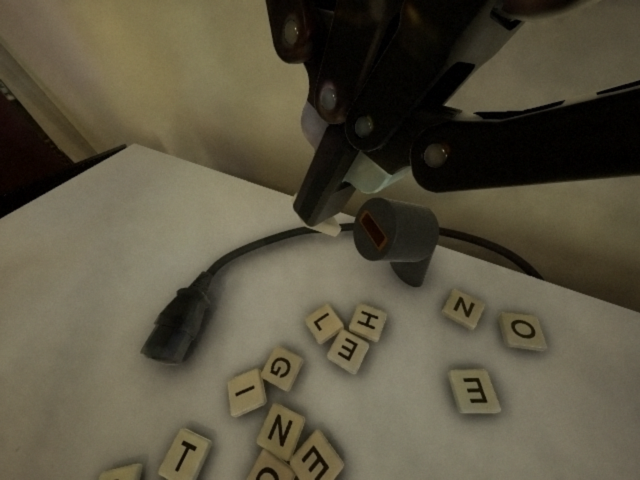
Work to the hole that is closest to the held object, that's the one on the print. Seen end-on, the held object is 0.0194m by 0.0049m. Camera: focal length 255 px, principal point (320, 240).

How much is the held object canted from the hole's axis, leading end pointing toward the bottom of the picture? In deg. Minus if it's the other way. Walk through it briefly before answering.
Leading end at (331, 220)
10 mm back along its center line: (315, 214)
If it were straight, that would be at (313, 218)
The difference has a component of 4.3 px toward the top of the picture
At about 2.24 px/mm, that's 4.3 / 2.24 = 1.9 mm
Its back end leans asin(1.9 / 10) = 11° that way, so its leading end points toward the bottom of the picture
Answer: +11

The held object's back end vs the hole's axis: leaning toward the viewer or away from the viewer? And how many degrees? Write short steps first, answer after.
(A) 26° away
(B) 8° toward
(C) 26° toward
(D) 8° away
If it were straight, the held object would be seen about 58° from end-on
It's seen about 50° from end-on
Its back end leans 58 - 50 = 8° toward the viewer, so its leading end points away from the viewer
Answer: B

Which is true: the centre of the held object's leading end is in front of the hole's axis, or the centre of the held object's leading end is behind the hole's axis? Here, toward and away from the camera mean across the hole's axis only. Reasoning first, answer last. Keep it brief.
Leading end at (331, 220), hole at (372, 229)
Gap along the axis ≈ 33.3 mm
Pushed straight in, it lands at (383, 226)
Its miss has a component of 11.0 px toward the viewer
Scale that way ≈ 1.26 px/mm
Offset = 11.0 / 1.26 = 8.7 mm
Answer: in front

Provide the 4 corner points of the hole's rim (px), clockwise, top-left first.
(367, 211), (385, 237), (378, 247), (360, 221)

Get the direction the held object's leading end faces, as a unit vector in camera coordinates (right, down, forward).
[0.74, 0.23, 0.63]

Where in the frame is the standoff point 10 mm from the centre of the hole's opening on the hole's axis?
(358, 227)
